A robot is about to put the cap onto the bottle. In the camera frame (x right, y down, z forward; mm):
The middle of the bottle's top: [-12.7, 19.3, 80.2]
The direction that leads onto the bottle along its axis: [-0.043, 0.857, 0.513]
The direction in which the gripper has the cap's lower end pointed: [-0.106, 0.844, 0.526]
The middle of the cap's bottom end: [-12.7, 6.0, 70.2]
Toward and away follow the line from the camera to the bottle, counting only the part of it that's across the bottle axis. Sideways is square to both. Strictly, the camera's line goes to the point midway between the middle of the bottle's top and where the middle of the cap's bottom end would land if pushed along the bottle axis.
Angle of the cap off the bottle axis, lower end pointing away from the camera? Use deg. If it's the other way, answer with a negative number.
2
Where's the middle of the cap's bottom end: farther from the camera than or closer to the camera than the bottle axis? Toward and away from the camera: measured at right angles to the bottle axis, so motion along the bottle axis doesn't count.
Closer
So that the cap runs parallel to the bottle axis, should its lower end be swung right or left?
Right
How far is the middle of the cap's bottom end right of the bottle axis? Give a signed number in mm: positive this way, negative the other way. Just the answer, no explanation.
-1.1
